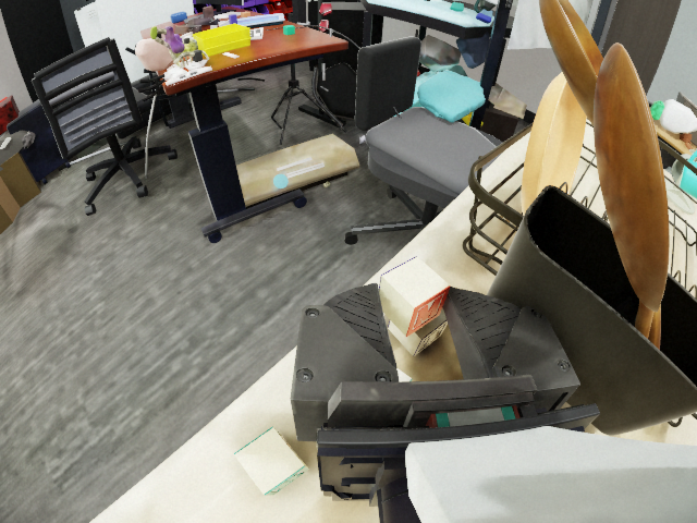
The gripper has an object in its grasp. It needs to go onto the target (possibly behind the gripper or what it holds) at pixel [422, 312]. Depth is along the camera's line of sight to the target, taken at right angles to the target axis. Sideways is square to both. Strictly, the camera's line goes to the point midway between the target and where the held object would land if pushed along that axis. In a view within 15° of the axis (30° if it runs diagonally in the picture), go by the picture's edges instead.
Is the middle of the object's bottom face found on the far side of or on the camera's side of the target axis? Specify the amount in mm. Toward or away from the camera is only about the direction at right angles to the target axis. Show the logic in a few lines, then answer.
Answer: Lower end at (408, 310), target at (422, 312)
Gap along the axis ≈ 11.2 mm
Pushed straight on, it lands at (405, 318)
Its miss has a component of 11.9 px towards the camera
Scale that way ≈ 1.26 px/mm
Offset = 11.9 / 1.26 = 9.4 mm
Final answer: 9.4 mm to the camera's side
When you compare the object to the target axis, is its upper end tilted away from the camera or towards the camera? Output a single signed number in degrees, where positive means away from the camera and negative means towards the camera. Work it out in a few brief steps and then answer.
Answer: If it were straight, the object would be seen about 32° from end-on
It's seen about 38° from end-on
Its upper end leans 38 - 32 = 6° away from the camera, so its lower end points towards the camera
Final answer: +6
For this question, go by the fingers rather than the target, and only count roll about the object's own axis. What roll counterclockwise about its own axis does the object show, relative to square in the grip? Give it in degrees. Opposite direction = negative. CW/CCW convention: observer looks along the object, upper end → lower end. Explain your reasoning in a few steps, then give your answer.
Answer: Across its lower end, its midline runs from (393, 295) to (423, 326)
Square in the fingers, that would run from (405, 292) to (410, 329)
So it's rolled about 35° counterclockwise
Final answer: +35
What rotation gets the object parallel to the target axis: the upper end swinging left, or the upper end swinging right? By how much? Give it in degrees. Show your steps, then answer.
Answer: Lower end at (408, 310)
20 mm back along its center line: (413, 290)
If it were straight, that would be at (413, 293)
The difference has a component of 1.5 px left
At about 1.66 px/mm, that's 1.5 / 1.66 = 0.9 mm
Its upper end leans asin(0.9 / 20) = 3° that way, so its lower end points right
Final answer: 3° right
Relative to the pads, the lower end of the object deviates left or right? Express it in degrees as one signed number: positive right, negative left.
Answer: 0
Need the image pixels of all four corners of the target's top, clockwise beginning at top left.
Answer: (392, 308), (422, 287), (452, 316), (421, 340)
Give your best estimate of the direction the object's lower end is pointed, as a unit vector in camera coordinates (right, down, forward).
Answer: [-0.03, 0.71, 0.71]
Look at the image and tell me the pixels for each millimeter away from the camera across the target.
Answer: 1.2
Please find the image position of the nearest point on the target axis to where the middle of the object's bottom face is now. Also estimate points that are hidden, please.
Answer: (426, 304)
